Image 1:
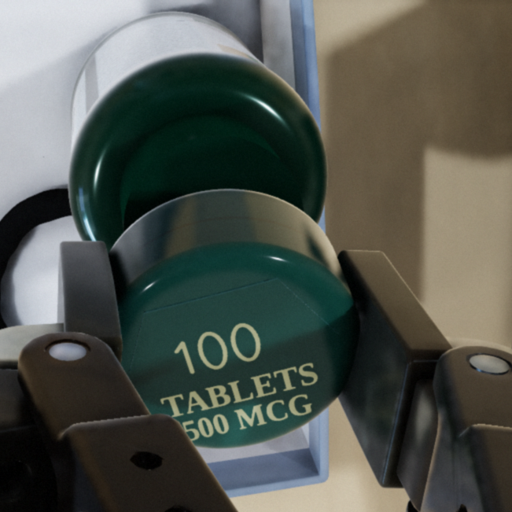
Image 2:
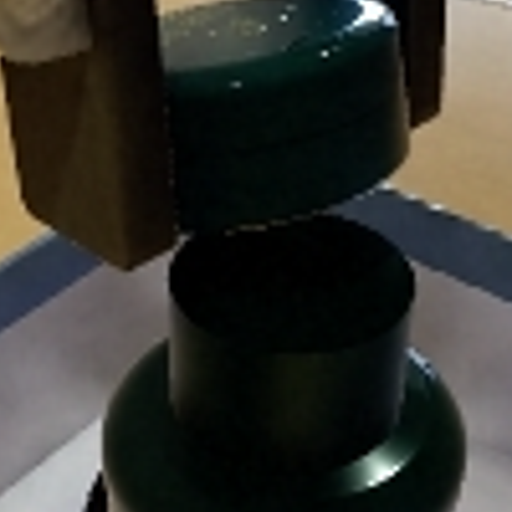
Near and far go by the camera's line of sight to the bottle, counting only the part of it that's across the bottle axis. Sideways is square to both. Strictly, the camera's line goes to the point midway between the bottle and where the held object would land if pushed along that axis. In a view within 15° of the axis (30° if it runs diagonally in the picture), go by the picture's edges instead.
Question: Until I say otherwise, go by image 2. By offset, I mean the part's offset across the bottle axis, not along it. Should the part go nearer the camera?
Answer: Yes

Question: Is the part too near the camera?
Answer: No

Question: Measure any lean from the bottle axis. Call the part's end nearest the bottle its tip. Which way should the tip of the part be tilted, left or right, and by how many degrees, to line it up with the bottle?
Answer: Left, 11 degrees

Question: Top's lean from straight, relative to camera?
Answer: 10° away from the camera.

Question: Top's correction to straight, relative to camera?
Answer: 10° toward the camera.

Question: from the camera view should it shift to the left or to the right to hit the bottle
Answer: to the right

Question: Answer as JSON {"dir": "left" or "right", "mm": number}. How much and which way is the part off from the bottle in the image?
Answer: {"dir": "left", "mm": 5.5}

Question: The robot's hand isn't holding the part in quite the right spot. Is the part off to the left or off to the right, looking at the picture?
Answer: It's off to the left.
